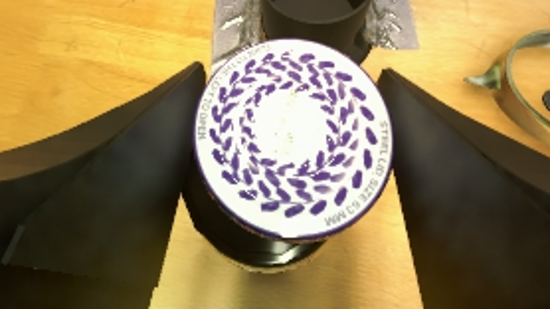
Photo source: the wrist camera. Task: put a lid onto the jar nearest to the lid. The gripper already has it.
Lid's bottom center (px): [289, 131]
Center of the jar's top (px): [260, 162]
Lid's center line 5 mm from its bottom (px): [289, 127]
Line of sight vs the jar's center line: 8.4 degrees
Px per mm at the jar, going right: 2.8

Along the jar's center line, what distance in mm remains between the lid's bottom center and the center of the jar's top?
Hard to tell when looking along the axis: probably 0 to 11 mm. A look from the side would help.
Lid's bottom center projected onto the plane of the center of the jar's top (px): [289, 135]
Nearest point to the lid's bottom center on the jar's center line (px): [259, 159]

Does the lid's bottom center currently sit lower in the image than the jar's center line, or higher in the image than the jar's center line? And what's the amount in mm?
Higher, 9.2 mm

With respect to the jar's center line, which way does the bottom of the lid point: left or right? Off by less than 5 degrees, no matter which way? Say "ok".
ok
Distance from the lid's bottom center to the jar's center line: 14.0 mm
